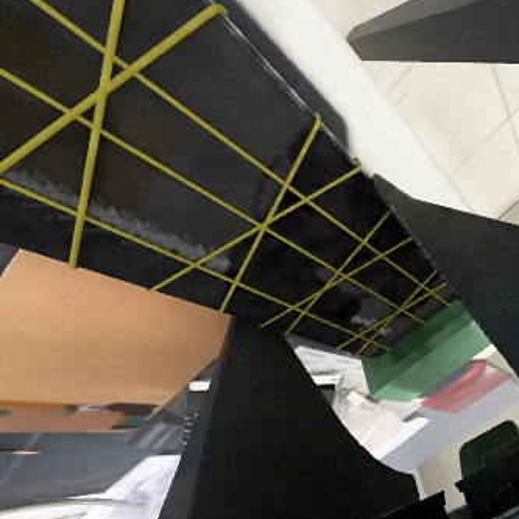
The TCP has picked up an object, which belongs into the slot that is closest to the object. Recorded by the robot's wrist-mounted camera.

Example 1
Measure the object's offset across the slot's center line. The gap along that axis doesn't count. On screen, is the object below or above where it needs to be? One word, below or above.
below

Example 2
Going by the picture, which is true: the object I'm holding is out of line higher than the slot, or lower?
lower

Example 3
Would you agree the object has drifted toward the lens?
No

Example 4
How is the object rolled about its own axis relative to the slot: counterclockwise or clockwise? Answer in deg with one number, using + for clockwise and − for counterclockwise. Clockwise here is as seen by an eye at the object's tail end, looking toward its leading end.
+1

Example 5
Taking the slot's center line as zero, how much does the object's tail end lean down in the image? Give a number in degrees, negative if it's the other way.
0

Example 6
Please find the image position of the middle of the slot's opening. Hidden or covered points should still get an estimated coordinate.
(436, 323)

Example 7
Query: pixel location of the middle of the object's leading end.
(418, 322)

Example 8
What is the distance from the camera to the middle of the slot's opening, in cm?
15.4 cm

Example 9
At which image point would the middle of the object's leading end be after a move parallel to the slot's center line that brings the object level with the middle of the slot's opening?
(424, 326)

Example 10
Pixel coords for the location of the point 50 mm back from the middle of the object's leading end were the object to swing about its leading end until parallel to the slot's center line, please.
(364, 290)

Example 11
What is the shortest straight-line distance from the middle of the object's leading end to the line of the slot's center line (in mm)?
8 mm
